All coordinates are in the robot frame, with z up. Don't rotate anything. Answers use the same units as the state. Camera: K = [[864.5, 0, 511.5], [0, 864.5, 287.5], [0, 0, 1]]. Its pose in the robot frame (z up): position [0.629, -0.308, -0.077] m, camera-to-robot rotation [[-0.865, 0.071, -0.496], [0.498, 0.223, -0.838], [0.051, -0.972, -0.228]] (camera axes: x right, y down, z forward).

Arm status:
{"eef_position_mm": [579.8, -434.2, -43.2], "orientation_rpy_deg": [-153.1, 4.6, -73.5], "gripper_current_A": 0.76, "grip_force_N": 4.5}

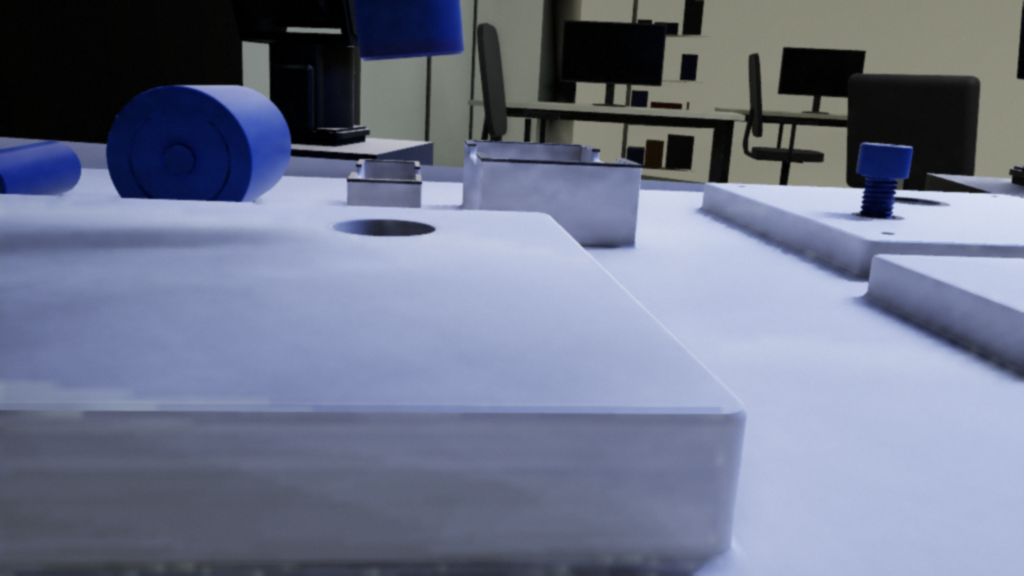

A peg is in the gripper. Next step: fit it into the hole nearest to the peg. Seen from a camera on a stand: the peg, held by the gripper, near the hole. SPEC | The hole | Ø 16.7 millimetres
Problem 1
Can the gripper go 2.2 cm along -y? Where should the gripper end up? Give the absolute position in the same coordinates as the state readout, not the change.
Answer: [579.8, -456.2, -43.2]

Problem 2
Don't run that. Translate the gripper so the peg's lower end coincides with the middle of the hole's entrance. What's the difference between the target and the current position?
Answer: [2.2, -5.1, -27.2]
